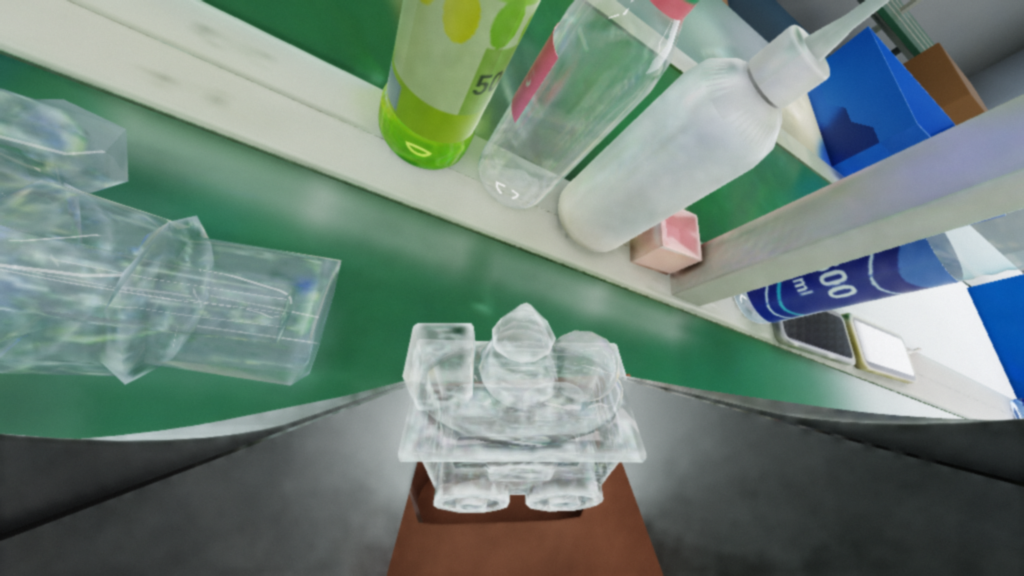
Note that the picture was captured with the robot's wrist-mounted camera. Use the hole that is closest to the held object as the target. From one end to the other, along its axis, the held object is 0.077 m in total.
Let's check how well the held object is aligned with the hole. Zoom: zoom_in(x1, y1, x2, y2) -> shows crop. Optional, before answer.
zoom_in(270, 156, 690, 576)
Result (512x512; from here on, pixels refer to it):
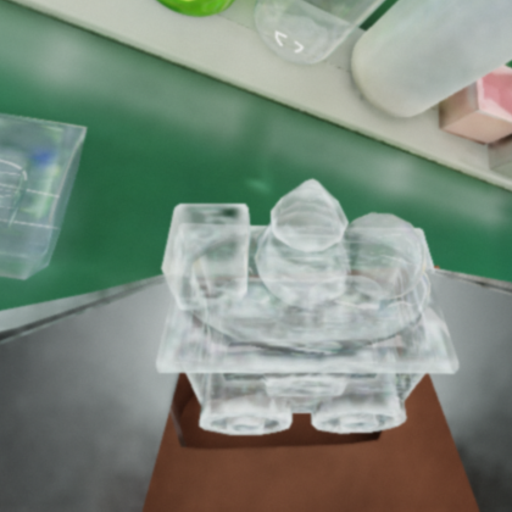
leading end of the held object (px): [299, 367]
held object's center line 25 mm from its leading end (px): [300, 330]
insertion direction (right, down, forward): [0.06, 0.81, 0.58]
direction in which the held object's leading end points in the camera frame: [0.01, 0.70, 0.71]
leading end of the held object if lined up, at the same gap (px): [279, 369]
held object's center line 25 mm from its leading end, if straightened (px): [294, 313]
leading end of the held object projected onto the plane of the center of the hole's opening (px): [300, 374]
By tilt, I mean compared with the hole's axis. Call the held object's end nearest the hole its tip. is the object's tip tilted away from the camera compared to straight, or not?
yes
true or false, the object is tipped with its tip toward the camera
false
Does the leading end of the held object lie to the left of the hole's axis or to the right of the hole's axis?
right
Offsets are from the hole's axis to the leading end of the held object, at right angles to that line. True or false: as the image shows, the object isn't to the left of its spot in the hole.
True
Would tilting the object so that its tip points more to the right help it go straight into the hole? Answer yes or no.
yes
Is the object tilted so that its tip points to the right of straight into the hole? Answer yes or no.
no
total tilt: 10°
